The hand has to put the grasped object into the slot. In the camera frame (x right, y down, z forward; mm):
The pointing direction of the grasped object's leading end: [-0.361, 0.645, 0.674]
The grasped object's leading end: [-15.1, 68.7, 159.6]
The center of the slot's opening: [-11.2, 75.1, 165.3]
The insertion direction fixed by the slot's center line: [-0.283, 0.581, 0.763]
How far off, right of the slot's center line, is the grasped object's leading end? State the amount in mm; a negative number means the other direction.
-6.1

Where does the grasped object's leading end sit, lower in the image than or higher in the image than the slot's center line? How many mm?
1.6 mm higher

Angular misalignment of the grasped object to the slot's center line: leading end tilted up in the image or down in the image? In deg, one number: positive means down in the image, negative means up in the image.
+6

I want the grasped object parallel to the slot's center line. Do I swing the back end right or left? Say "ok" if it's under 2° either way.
Left
